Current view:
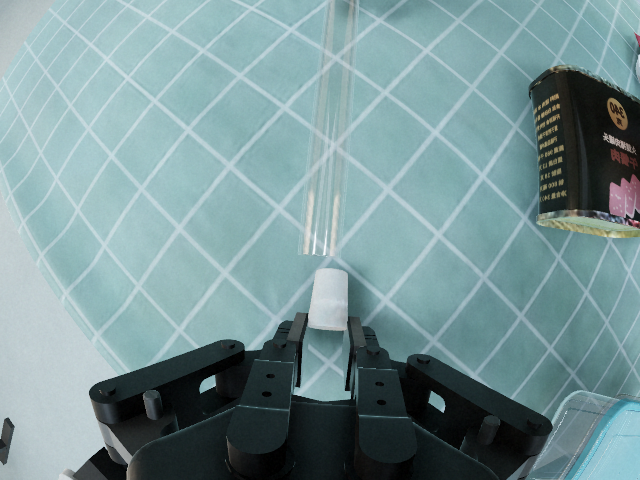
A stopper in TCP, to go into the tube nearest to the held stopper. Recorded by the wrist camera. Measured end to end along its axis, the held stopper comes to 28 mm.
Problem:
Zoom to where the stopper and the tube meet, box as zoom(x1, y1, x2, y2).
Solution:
zoom(270, 240, 380, 350)
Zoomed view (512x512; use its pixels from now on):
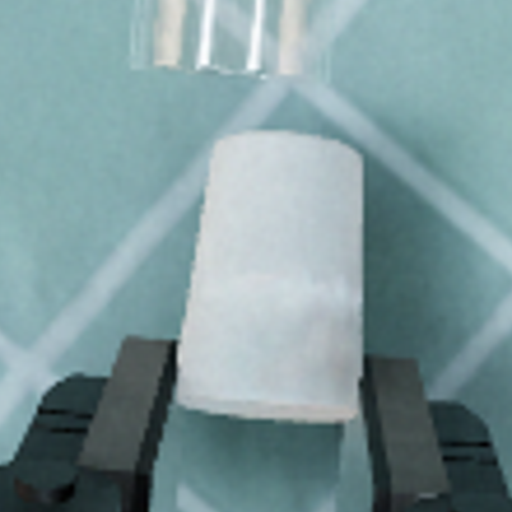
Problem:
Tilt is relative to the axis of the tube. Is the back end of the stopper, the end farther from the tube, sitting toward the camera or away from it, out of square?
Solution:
Toward the camera
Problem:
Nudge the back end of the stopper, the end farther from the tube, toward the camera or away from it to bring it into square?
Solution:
Away from it
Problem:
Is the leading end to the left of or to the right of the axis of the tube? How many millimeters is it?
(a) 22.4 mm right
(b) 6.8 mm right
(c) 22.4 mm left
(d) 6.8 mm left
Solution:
b
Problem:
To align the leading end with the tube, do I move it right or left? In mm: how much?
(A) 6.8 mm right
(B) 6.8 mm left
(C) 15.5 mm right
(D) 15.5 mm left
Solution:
B
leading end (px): (287, 150)
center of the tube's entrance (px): (228, 75)
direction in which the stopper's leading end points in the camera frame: [0.09, -0.93, 0.36]
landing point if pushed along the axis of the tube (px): (294, 79)
